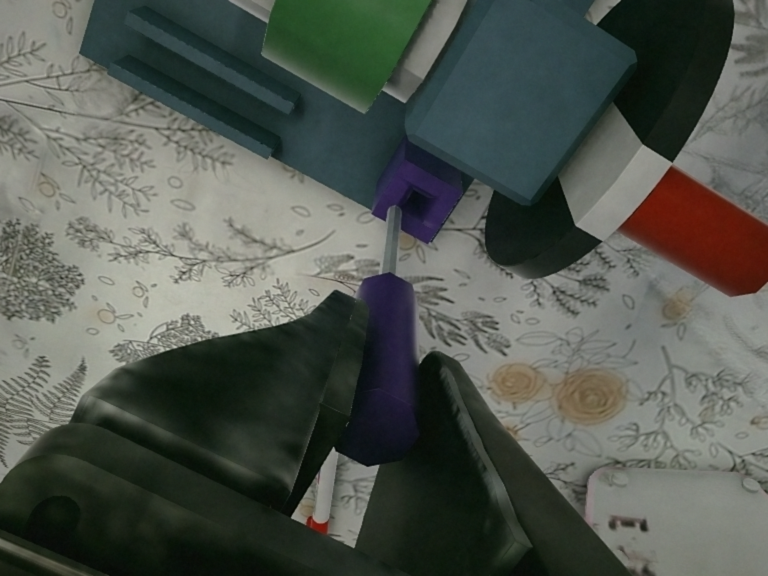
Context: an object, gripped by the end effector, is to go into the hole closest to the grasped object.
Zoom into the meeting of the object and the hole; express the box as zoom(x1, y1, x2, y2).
zoom(330, 130, 470, 270)
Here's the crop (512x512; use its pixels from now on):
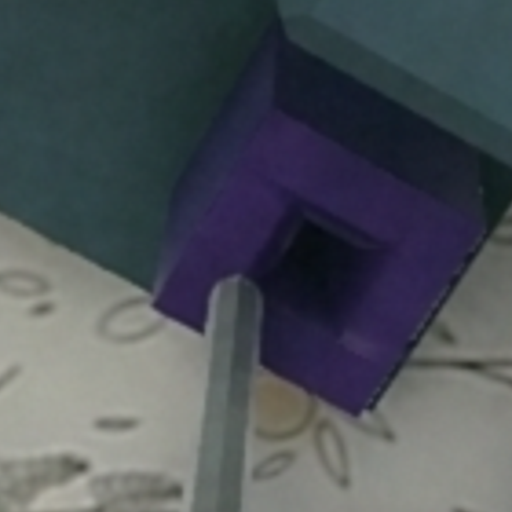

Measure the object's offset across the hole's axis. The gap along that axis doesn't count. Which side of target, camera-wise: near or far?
Far.

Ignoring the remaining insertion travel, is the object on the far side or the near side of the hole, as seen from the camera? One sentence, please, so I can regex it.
It is on the far side.

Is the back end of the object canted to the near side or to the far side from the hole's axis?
near side

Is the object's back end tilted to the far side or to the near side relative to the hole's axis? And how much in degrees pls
near side, 7°

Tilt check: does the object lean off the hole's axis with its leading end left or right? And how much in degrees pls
0°

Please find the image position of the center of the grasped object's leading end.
[236, 295]

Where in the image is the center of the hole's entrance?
[316, 268]

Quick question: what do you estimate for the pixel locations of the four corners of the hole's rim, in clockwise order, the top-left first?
[297, 199], [390, 251], [335, 336], [243, 286]

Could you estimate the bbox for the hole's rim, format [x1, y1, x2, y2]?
[243, 199, 390, 336]

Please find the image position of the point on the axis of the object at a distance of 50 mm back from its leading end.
[219, 460]

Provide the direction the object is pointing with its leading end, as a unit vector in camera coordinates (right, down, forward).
[0.04, -0.39, 0.92]

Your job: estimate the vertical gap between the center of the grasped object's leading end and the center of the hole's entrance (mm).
5.0 mm

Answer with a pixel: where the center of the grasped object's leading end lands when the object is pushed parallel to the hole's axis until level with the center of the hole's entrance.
[238, 276]
